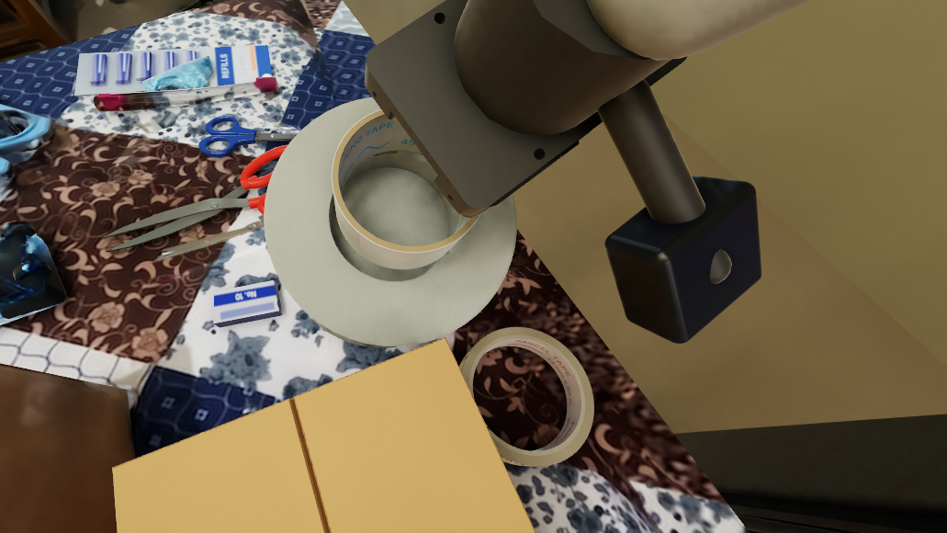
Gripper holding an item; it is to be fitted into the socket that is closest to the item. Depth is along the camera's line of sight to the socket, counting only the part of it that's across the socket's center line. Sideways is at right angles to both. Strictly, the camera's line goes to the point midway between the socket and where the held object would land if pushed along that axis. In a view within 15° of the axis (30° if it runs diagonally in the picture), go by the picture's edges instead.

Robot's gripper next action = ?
Tilt the item's rear end 4° to the right and 4° nearer to the camera, pivoting on its leading end. Move the item 7 mm nearer to the camera. Then guide it straight in.
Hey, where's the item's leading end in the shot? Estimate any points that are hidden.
[401, 205]
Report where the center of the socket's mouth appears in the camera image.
[394, 216]
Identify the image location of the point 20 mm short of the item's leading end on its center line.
[405, 193]
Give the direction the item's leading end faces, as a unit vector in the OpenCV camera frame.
[-0.08, 0.21, 0.97]
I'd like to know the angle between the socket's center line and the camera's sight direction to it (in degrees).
15
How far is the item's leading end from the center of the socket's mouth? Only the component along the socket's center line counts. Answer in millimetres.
Can't tell exactly when looking along the axis: roughly 0 to 21 mm. A side view would settle it.
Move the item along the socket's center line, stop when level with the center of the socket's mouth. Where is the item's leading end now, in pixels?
[399, 208]
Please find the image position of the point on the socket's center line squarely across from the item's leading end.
[395, 214]
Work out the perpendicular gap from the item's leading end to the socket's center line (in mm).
7
